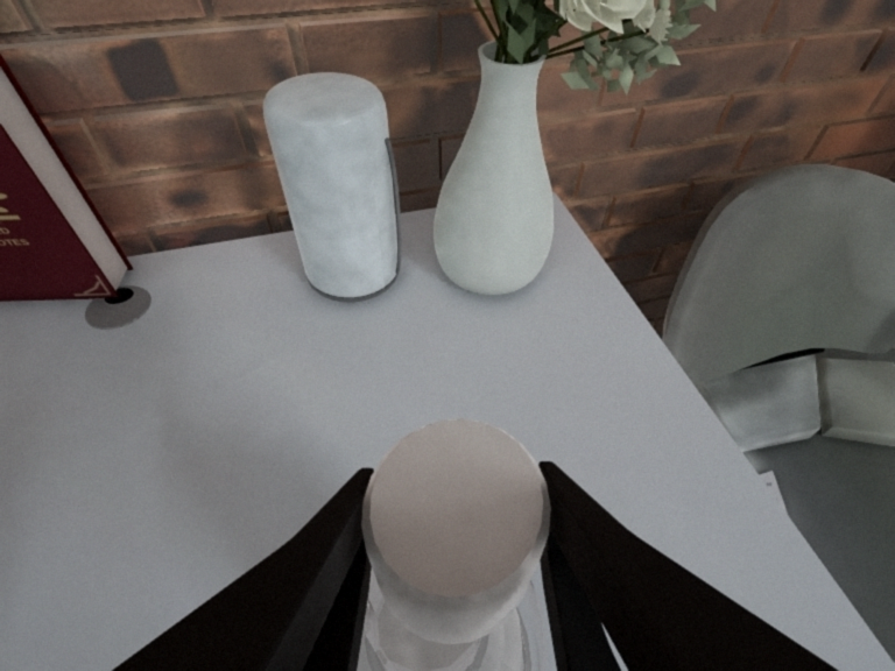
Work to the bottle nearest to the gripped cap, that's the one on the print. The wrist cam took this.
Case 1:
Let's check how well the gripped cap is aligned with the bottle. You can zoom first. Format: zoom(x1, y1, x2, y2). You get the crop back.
zoom(310, 391, 590, 671)
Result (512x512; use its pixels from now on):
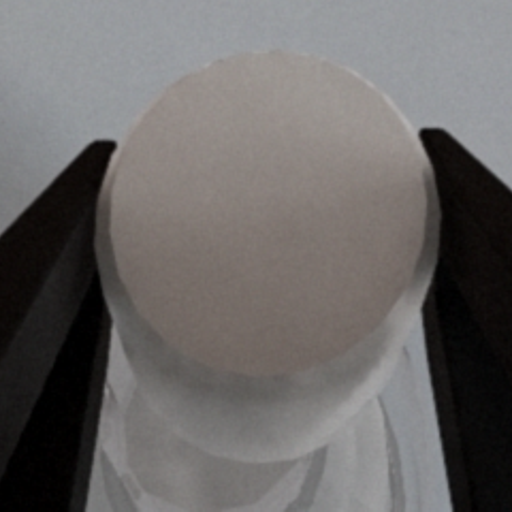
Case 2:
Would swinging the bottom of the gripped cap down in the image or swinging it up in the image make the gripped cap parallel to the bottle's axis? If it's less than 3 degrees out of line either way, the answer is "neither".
neither
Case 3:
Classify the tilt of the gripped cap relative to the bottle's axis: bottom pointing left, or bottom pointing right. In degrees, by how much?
Right, 1.1 degrees
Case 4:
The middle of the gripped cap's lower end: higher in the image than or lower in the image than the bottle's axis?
Higher
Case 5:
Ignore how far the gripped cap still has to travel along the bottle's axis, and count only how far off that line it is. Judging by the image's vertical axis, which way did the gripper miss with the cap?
Up
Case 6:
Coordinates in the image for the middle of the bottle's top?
x=212, y=388
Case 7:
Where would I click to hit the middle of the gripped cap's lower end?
x=265, y=289
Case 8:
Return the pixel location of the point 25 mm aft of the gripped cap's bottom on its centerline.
x=267, y=214
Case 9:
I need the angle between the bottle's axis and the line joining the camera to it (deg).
12.0 degrees
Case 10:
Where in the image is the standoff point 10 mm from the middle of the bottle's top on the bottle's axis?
x=211, y=371
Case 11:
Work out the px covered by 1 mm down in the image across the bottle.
7.9
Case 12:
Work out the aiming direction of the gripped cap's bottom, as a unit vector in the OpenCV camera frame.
[0.00, 0.65, 0.76]
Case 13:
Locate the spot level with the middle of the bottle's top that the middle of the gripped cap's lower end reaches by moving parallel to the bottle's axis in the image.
x=260, y=338
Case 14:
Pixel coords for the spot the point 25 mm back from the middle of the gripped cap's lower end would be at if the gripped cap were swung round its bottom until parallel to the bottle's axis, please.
x=271, y=214
